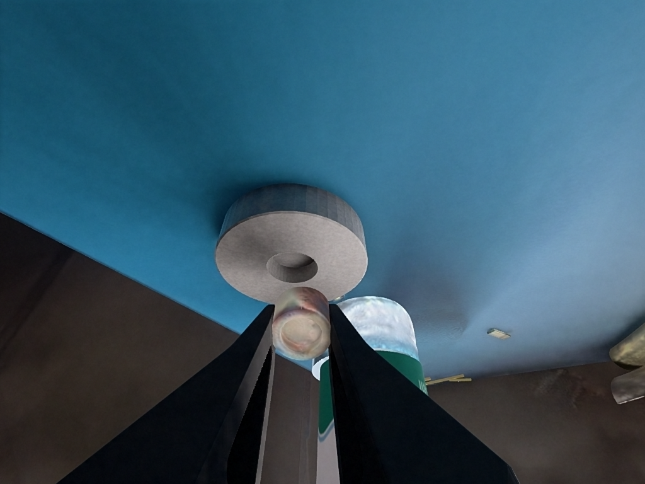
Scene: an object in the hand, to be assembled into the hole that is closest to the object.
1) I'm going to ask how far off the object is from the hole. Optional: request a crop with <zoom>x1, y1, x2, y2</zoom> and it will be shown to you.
<zoom>210, 180, 380, 350</zoom>
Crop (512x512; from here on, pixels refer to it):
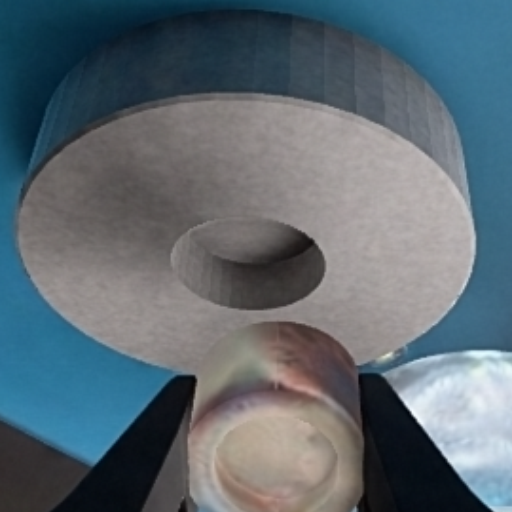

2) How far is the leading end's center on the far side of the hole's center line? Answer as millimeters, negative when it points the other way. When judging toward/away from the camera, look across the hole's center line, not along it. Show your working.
Leading end at [278, 389], hole at [248, 266]
Gap along the axis ≈ 19.8 mm
Pushed straight in, it lands at [283, 269]
Its miss has a component of 1.6 px further from the camera
Scale that way ≈ 4.11 px/mm
Offset = 1.6 / 4.11 = 0.4 mm
Answer: 0.4

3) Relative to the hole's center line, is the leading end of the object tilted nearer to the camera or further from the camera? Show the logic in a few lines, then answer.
If it were straight, the object would be seen about 61° from end-on
It's seen about 37° from end-on
Its tail end leans 61 - 37 = 24° nearer to the camera, so its leading end points further from the camera
Answer: further

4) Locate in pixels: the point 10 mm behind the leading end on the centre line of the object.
[276, 440]

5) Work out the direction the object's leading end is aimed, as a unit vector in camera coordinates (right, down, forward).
[-0.03, -0.41, 0.91]
